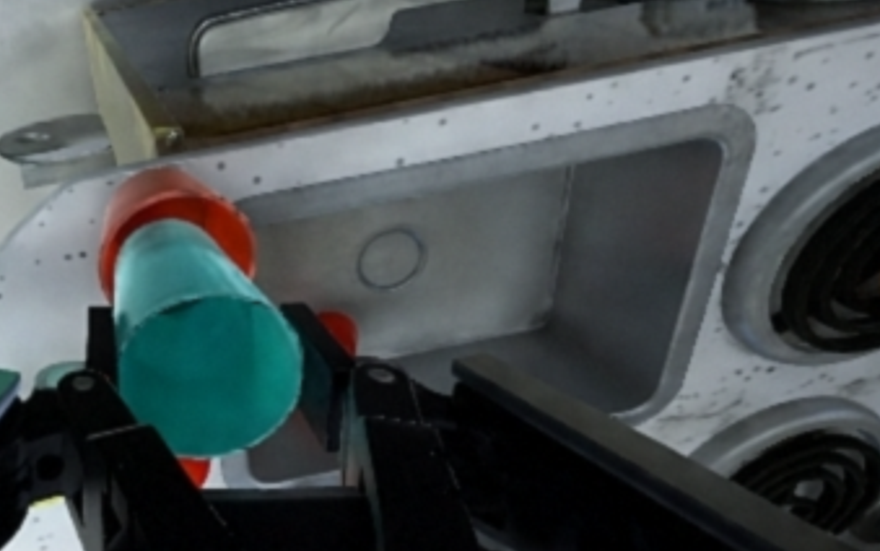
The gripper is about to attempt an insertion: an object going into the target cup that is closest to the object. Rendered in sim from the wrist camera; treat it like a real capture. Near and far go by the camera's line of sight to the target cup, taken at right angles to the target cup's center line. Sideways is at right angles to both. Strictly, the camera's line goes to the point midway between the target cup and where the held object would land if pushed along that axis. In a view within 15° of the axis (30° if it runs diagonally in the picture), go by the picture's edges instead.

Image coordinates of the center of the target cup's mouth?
(178, 265)
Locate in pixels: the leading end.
(167, 267)
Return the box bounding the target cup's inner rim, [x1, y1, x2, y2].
[104, 196, 252, 327]
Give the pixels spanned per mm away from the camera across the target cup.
2.4
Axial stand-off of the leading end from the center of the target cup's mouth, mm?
5 mm
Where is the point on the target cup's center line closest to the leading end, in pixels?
(181, 272)
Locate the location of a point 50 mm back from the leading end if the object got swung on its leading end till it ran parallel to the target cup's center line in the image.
(201, 357)
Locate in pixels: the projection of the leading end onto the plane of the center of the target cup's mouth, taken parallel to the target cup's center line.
(164, 260)
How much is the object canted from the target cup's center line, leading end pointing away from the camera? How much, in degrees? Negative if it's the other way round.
5
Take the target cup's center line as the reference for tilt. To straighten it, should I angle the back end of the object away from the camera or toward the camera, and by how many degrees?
Away from the camera, 5 degrees
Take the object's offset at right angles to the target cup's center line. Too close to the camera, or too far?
Too close.
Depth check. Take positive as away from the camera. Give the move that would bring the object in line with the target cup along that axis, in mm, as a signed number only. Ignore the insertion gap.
+4
